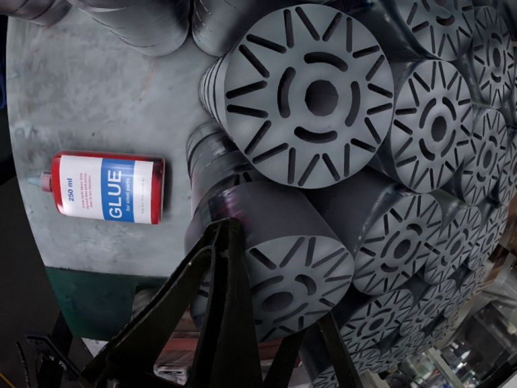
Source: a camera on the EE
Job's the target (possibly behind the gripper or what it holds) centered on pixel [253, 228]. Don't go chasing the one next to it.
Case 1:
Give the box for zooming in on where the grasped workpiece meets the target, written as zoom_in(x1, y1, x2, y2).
zoom_in(140, 100, 400, 360)
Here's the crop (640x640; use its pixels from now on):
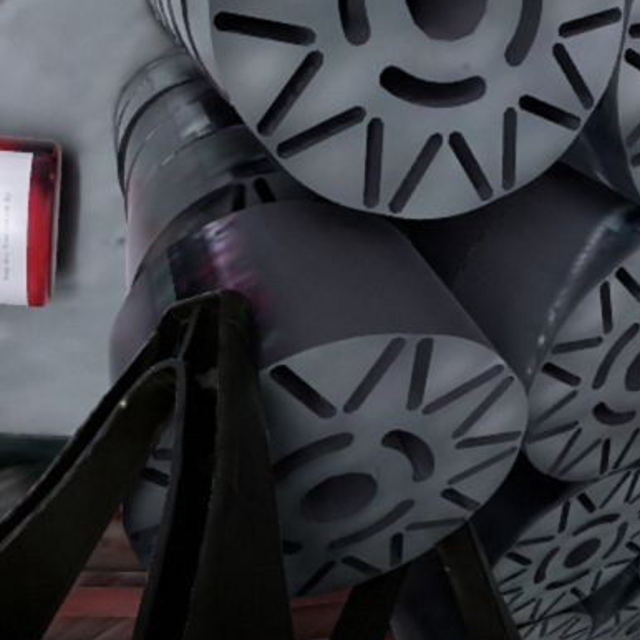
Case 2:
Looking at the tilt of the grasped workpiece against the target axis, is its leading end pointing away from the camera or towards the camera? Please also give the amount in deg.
towards, 6.9°
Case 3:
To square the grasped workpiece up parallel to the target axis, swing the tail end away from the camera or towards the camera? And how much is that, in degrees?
towards, 6.9°
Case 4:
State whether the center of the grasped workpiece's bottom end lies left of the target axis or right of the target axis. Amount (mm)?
left, 3.2 mm
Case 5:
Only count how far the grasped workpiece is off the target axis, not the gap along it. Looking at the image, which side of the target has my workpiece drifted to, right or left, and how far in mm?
Left, 3.2 mm
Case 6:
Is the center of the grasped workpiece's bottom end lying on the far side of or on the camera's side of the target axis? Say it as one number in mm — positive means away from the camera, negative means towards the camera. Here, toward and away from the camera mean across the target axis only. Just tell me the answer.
-3.0
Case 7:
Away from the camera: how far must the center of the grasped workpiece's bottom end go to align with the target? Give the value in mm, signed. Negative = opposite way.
3.0
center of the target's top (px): (280, 316)
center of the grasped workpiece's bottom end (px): (280, 352)
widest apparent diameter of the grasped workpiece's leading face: 336 px
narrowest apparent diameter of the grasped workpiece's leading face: 248 px
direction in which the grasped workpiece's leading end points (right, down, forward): [-0.27, -0.49, 0.83]
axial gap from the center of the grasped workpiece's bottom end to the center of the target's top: 17.7 mm
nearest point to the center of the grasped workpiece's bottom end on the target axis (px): (297, 357)
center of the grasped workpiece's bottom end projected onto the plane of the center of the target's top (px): (264, 312)
